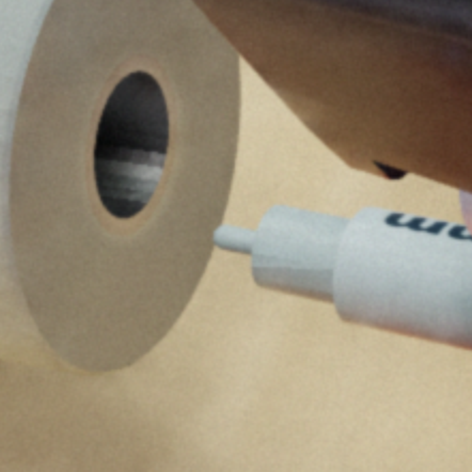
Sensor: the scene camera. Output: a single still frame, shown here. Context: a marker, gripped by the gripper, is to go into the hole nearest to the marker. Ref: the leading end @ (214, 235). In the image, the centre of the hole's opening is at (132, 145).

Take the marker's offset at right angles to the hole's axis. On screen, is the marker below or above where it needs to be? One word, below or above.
below

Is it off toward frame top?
No

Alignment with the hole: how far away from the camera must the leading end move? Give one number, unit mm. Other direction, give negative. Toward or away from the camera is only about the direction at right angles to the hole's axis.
3.7

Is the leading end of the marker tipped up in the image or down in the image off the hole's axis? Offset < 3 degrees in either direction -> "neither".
neither

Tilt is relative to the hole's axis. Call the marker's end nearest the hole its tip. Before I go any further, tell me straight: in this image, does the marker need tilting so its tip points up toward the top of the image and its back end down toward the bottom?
No

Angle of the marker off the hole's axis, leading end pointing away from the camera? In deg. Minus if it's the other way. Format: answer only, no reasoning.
0

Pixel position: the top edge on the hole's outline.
(143, 71)

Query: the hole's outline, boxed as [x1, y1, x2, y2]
[94, 71, 168, 218]

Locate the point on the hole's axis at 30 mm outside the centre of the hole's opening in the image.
(388, 182)

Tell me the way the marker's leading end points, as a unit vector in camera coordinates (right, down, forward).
[-0.86, -0.17, 0.48]

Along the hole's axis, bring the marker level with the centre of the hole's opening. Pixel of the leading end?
(103, 217)
